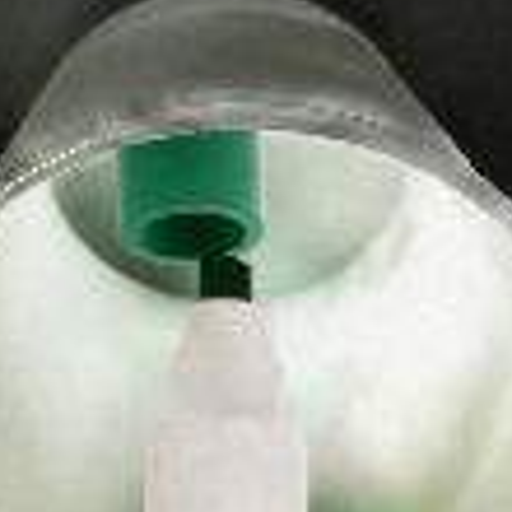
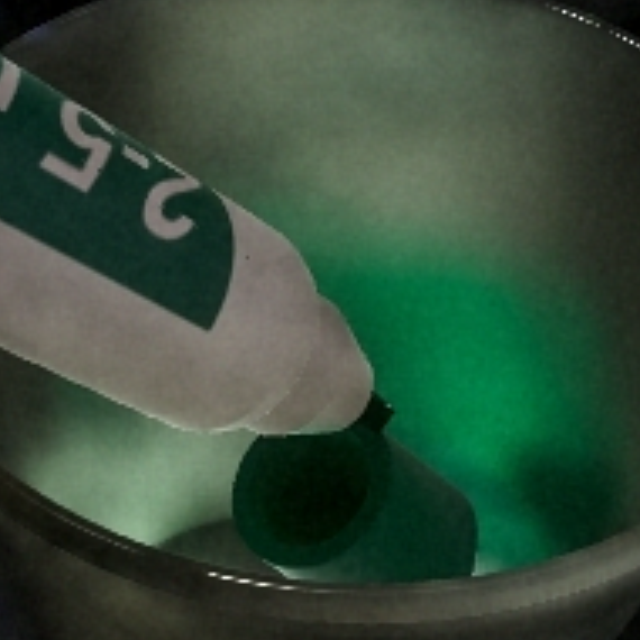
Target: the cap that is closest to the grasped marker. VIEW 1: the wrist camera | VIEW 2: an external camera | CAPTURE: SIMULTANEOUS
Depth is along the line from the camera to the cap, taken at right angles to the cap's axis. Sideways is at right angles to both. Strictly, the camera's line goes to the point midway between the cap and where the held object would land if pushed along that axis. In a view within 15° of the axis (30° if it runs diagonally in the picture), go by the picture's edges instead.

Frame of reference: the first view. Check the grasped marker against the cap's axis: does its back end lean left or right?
left

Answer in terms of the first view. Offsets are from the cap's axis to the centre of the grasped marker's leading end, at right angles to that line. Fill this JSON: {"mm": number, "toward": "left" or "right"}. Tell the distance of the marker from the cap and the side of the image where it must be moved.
{"mm": 2.9, "toward": "left"}

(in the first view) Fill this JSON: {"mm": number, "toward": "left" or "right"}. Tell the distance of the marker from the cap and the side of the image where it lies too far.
{"mm": 2.9, "toward": "right"}

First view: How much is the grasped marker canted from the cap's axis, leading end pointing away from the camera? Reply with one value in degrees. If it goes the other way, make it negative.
-11

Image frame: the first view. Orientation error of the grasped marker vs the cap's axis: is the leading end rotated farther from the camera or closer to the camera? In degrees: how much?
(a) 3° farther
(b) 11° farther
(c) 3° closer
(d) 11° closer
d

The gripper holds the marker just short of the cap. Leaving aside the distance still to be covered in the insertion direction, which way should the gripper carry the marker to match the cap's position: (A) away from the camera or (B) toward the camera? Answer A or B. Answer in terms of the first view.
A

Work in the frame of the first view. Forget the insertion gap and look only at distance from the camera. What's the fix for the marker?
Move it away from the camera.
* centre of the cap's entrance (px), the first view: (192, 236)
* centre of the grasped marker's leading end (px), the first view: (220, 248)
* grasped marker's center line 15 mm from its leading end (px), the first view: (220, 385)
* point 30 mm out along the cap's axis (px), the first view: (208, 486)
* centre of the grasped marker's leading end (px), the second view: (378, 412)
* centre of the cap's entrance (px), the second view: (308, 483)
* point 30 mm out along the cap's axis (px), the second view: (140, 346)
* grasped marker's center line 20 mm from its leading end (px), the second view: (233, 333)
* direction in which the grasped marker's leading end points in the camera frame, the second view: [0.69, 0.23, 0.69]
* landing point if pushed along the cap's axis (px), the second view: (405, 439)
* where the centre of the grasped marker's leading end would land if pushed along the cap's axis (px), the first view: (216, 197)
